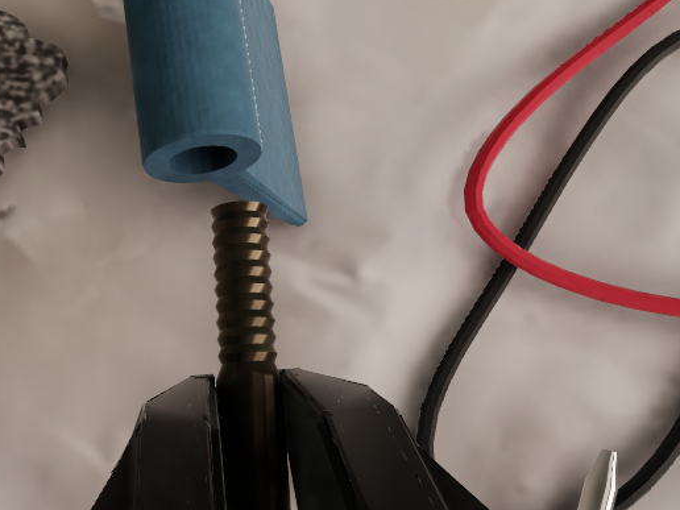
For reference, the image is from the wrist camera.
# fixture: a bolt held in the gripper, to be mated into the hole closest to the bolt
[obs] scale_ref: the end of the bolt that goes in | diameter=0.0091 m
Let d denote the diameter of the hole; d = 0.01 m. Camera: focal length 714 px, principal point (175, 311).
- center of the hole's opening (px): (202, 160)
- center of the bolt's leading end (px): (238, 210)
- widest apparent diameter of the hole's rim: 70 px
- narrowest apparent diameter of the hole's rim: 27 px
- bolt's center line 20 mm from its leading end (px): (247, 347)
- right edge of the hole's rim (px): (237, 155)
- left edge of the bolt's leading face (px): (210, 212)
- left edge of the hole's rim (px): (168, 165)
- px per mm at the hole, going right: 7.0
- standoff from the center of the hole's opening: 7.4 mm
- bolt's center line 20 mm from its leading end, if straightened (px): (258, 346)
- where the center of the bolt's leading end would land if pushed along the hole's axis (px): (232, 162)
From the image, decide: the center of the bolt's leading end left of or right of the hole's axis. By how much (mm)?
4.2 mm right
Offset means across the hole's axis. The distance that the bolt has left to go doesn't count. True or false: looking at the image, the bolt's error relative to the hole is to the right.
True
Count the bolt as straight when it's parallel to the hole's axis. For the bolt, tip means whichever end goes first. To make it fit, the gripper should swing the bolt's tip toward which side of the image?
Left
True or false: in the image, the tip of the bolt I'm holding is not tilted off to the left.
True
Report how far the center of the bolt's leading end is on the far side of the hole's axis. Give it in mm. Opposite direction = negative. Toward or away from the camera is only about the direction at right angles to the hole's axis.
2.5
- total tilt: 4 deg
